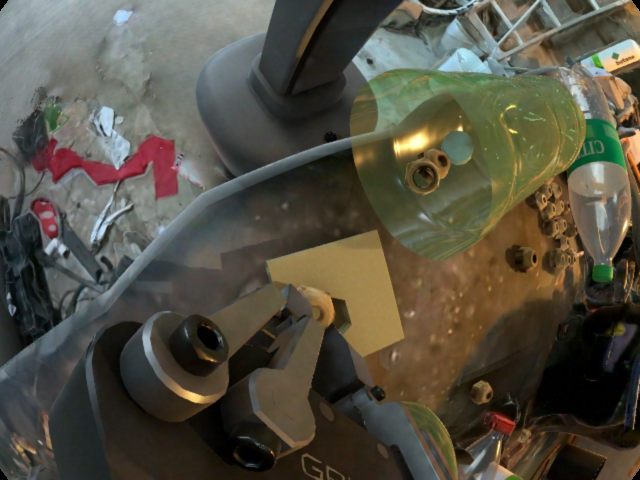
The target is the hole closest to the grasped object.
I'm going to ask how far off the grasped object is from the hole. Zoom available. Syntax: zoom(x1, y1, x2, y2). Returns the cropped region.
zoom(200, 220, 360, 380)
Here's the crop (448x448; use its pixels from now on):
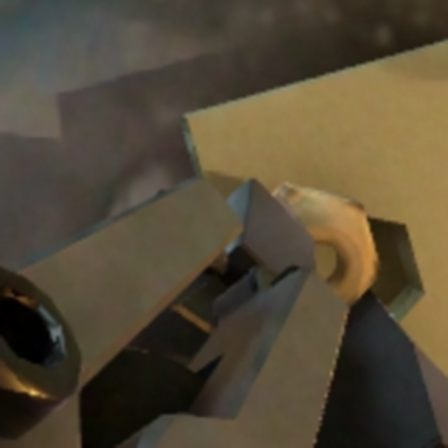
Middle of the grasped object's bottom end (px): (301, 248)
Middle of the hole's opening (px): (353, 281)
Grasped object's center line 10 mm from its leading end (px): (310, 259)
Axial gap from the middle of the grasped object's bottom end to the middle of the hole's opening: 9 mm
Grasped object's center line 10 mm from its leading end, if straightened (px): (312, 256)
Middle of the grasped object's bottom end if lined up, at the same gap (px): (365, 290)
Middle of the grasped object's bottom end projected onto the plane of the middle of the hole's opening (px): (292, 241)

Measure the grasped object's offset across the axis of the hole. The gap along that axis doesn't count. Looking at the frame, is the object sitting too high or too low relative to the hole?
Too high

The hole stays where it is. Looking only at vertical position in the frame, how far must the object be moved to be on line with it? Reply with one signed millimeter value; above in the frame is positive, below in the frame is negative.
-9 mm

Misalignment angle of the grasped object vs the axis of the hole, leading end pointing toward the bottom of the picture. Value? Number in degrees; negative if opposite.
-3

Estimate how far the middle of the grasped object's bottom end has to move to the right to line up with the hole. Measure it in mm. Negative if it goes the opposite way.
13

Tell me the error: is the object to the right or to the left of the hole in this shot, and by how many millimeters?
To the left, 13 millimeters
